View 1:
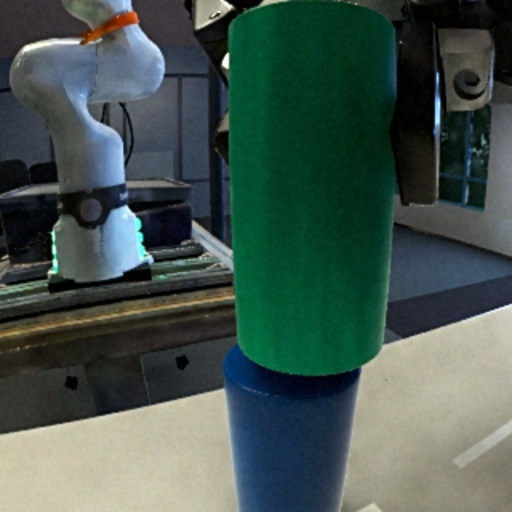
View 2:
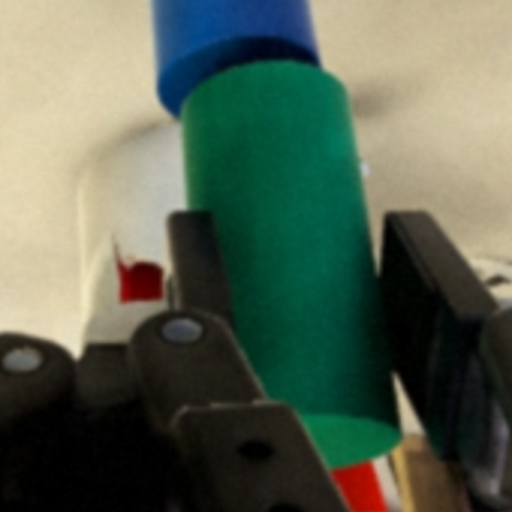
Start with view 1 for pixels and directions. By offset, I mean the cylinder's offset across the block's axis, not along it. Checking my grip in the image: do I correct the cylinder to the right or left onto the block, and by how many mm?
Left, 3.7 mm
